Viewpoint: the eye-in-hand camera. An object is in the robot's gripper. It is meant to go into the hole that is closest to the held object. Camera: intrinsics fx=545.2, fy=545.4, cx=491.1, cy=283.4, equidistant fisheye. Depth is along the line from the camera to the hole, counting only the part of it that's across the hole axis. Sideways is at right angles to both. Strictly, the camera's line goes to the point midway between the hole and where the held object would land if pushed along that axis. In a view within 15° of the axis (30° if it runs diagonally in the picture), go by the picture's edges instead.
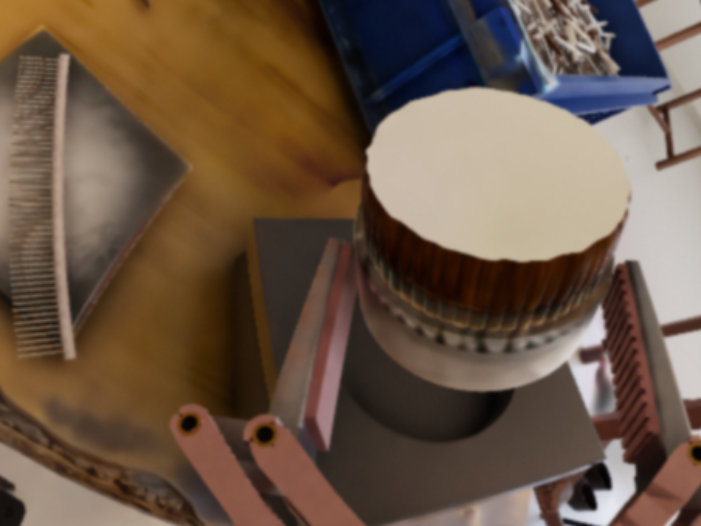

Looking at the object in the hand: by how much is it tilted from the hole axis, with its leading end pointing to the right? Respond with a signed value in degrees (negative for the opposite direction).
18
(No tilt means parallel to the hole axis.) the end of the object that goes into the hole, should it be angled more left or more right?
left
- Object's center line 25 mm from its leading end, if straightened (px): (512,245)
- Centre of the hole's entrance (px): (427,343)
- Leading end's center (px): (476,287)
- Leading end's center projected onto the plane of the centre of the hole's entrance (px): (427,344)
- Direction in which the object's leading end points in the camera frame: [-0.13, 0.61, 0.78]
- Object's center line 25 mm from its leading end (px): (485,238)
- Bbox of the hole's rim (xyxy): [327, 258, 517, 442]
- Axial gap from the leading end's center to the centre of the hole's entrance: 45.4 mm
